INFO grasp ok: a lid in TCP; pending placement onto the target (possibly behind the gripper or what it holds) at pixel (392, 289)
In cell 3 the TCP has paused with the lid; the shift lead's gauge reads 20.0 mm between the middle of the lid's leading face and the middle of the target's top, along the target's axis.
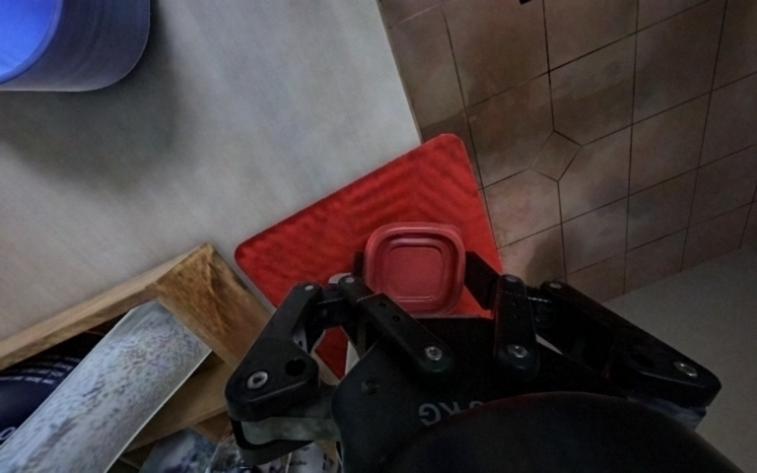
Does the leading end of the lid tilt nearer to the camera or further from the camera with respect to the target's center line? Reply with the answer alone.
further

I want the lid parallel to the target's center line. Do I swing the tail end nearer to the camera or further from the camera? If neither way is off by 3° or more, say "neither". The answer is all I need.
further

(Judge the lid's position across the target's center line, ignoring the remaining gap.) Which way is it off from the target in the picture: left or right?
Right

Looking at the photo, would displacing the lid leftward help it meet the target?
Yes

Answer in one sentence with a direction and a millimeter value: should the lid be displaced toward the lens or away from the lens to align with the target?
It should be displaced 25.9 mm away from the lens.
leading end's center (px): (414, 268)
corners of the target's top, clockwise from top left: (221, 249), (459, 125), (518, 319), (349, 392)
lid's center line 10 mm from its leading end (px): (417, 272)
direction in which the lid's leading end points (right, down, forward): [-0.05, -0.15, 0.99]
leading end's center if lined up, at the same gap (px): (396, 305)
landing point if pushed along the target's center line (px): (408, 255)
